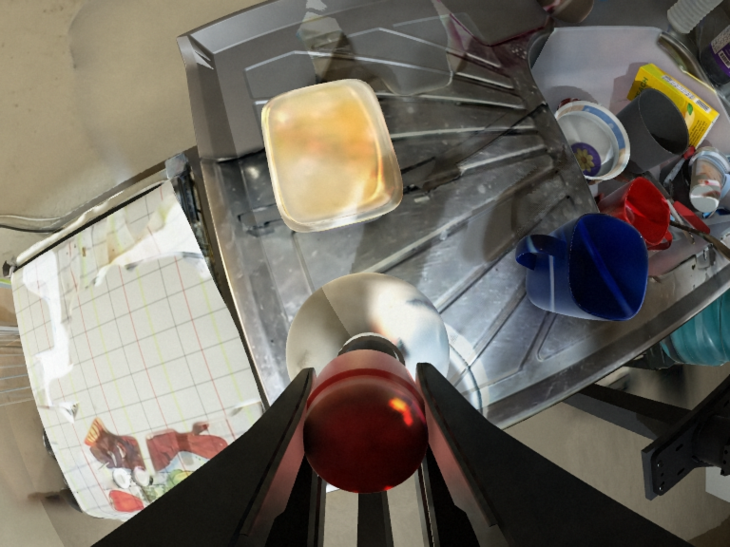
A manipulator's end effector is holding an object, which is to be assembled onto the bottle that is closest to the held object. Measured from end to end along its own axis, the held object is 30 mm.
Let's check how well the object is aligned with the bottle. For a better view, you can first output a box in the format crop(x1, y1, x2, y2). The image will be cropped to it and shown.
crop(270, 300, 450, 480)
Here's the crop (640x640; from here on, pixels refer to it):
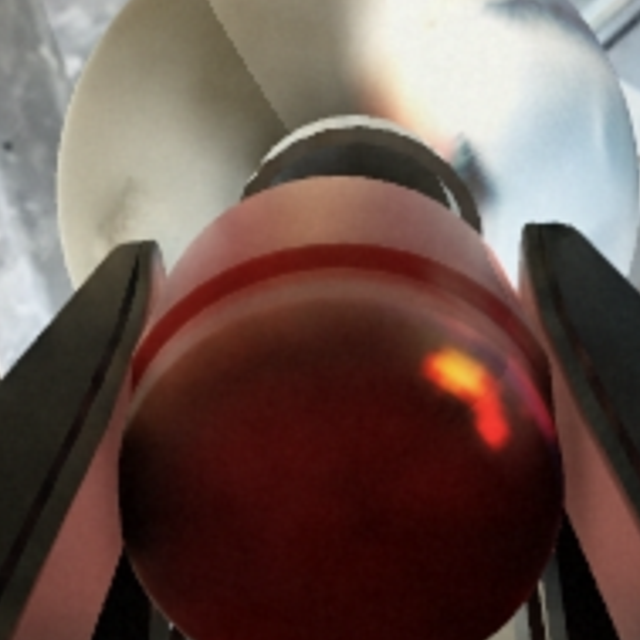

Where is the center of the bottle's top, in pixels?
(356, 252)

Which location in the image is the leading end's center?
(338, 349)

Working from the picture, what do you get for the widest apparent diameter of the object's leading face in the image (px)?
365 px

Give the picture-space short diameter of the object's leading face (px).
337 px

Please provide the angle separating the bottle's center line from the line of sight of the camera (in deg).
9°

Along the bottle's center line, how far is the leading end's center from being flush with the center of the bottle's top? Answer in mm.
Unclear when looking along the axis: roughly 7 to 19 mm. A look from the side would settle it.

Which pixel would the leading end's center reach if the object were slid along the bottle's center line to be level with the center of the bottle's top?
(337, 310)

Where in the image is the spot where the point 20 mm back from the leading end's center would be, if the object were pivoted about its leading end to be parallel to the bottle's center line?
(340, 422)

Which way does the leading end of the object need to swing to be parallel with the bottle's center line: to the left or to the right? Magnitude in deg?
0°

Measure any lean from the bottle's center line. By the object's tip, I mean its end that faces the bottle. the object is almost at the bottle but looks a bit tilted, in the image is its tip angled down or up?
its tip is angled up.

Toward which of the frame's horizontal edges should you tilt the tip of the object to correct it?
Toward the bottom edge

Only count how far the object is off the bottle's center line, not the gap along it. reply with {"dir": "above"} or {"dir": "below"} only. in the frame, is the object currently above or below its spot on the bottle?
{"dir": "below"}

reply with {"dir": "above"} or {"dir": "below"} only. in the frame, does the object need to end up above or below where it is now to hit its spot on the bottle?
{"dir": "above"}
